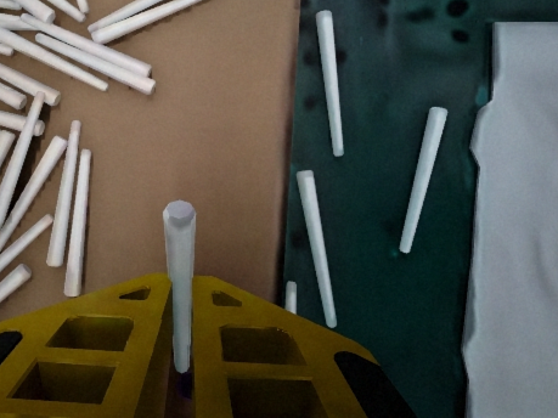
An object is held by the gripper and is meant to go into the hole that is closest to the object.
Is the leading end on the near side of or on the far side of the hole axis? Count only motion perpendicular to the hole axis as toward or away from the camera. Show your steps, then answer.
Leading end at (182, 367), hole at (190, 385)
Gap along the axis ≈ 1.0 mm
Pushed straight in, it lands at (182, 370)
Its miss has a component of 15.6 px to the far side
Scale that way ≈ 4.07 px/mm
Offset = 15.6 / 4.07 = 3.8 mm
=> far side
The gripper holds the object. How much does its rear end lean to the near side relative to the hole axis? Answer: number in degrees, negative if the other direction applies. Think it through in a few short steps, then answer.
If it were straight, the object would be seen about 34° from end-on
It's seen about 29° from end-on
Its rear end leans 34 - 29 = 5° to the near side, so its leading end points to the far side
=> 5
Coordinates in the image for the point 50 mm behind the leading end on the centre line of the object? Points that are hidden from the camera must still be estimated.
(179, 215)
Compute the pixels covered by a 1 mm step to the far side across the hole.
4.2
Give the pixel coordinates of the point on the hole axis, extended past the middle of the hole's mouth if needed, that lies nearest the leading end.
(190, 383)
